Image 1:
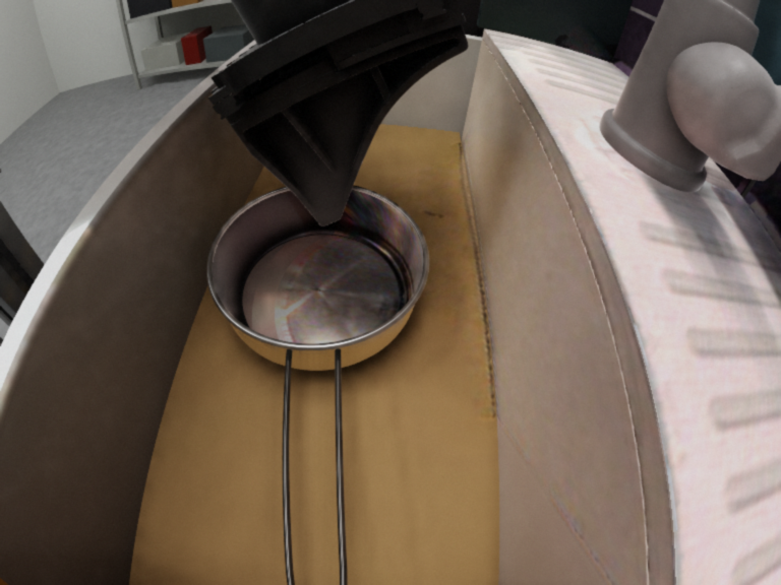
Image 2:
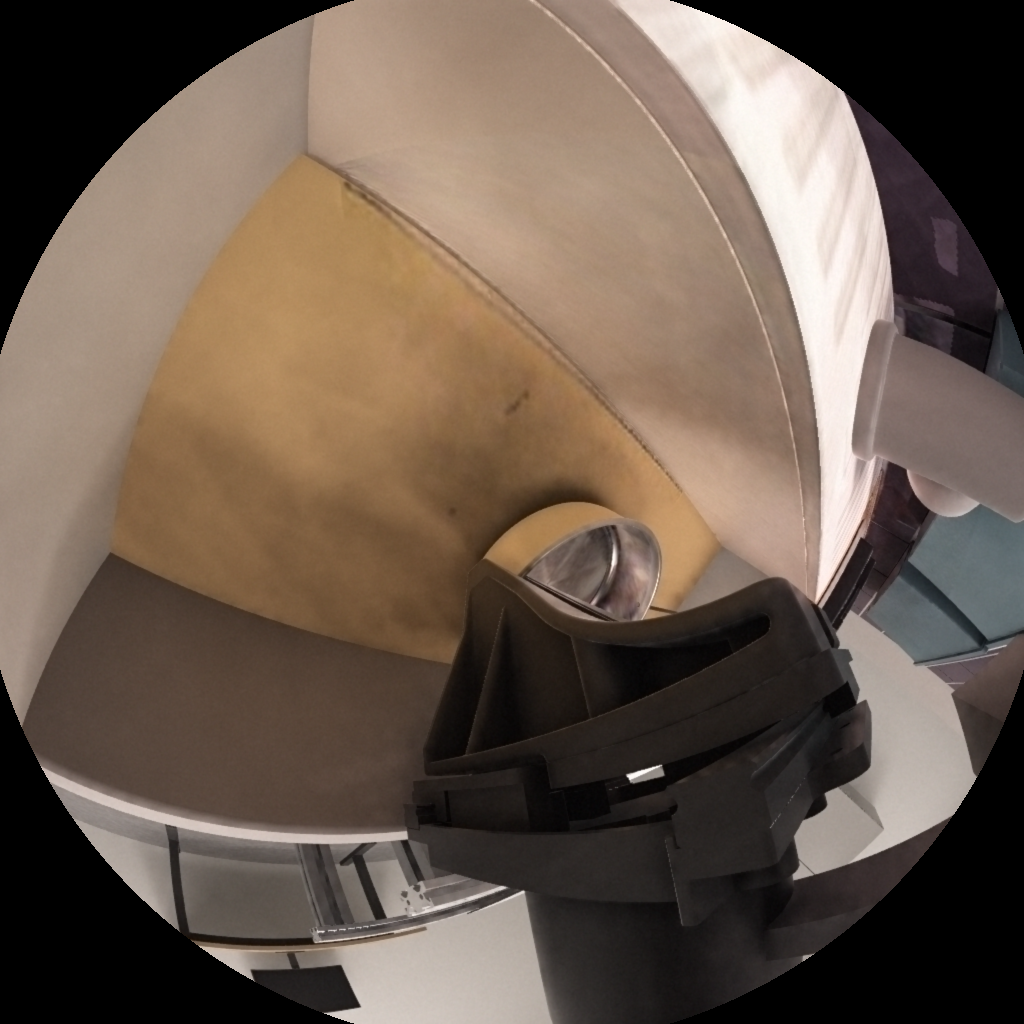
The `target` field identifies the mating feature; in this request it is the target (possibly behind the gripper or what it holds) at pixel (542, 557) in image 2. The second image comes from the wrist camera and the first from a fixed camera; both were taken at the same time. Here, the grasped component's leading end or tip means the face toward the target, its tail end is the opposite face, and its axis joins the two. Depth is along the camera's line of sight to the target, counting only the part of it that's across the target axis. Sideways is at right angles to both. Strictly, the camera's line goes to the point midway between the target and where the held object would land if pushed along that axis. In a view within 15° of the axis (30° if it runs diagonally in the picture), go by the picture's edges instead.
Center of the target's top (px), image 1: [343, 279]
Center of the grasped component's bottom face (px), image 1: [320, 291]
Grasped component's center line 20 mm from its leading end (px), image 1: [317, 265]
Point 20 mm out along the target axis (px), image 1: [342, 253]
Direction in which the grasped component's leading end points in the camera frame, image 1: [-0.10, 0.60, 0.79]
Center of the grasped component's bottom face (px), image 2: [546, 583]
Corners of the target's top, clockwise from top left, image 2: [301, 151], [723, 544], [616, 683], [109, 555]
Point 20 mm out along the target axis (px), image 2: [565, 580]
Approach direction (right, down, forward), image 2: [-0.46, -0.43, 0.78]
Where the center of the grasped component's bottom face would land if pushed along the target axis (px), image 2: [544, 580]
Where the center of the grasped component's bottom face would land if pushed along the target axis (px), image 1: [320, 294]
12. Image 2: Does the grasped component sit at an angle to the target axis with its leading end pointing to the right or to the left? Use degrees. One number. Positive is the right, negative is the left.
-1.3
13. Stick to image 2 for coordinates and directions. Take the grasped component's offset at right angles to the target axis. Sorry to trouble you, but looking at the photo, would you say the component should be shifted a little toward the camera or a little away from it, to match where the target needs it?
toward
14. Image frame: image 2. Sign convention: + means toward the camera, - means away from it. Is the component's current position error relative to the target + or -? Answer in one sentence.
The error is -.
